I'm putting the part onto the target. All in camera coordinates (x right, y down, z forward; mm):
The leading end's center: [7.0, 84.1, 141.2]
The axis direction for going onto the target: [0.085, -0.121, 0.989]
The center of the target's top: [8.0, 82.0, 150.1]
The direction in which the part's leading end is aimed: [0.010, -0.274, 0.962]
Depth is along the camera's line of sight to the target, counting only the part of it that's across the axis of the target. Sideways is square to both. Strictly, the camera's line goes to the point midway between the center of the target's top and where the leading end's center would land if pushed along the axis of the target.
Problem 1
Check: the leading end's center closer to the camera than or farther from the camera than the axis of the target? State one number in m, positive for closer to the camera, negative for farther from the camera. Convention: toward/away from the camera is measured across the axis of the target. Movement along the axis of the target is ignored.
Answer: -0.0010
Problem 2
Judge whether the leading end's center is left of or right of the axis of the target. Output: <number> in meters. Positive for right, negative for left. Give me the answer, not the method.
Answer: -0.0002
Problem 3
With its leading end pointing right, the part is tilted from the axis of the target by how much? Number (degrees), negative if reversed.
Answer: -5
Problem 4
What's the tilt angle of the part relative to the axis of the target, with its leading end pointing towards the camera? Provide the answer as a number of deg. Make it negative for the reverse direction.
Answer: 9
